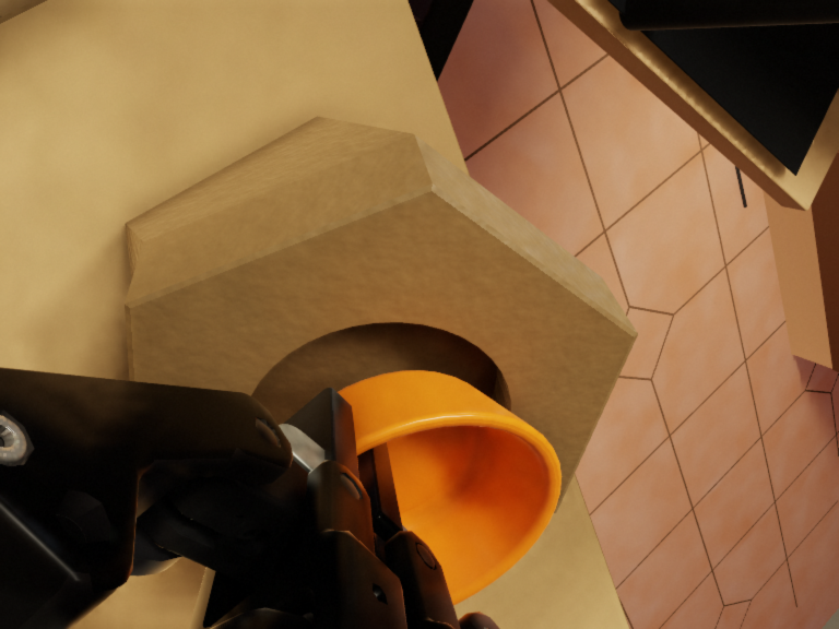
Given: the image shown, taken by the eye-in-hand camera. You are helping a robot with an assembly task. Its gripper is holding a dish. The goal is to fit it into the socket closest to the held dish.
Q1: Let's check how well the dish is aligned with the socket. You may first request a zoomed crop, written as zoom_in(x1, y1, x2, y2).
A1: zoom_in(120, 119, 630, 629)
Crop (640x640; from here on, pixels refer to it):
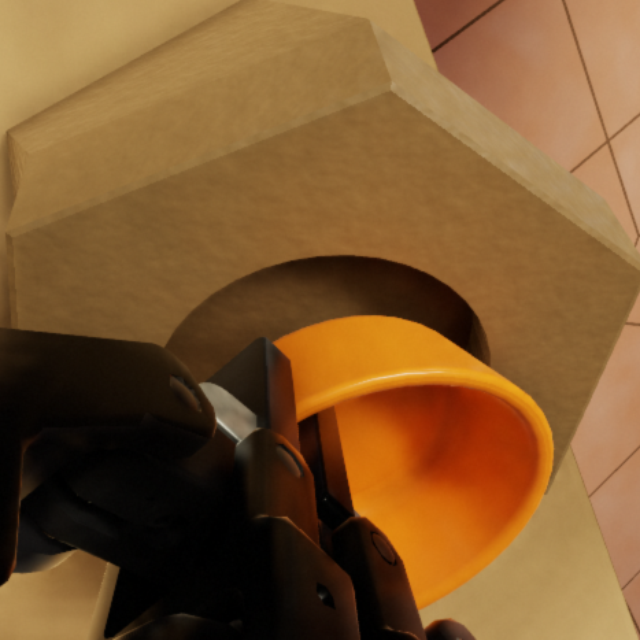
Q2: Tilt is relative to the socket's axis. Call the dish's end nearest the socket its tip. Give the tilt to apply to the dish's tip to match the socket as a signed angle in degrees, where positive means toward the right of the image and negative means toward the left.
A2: +10°
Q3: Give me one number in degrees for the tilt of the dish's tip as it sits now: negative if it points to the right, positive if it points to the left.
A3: +10°
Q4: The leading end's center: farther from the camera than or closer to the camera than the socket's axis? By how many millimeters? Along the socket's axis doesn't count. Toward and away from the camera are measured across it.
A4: Farther, 3.2 mm
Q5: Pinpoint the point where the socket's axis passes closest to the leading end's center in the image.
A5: (329, 410)
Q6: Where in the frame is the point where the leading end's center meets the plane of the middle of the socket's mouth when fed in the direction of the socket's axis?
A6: (329, 398)
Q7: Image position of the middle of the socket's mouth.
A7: (326, 389)
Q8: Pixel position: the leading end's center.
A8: (332, 419)
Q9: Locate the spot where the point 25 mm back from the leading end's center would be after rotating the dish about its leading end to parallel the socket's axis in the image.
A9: (347, 517)
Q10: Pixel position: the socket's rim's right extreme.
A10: (490, 362)
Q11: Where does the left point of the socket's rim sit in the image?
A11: (157, 416)
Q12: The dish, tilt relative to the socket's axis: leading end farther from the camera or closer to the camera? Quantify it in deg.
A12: Closer, 1°
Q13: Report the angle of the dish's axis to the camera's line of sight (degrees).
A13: 50°
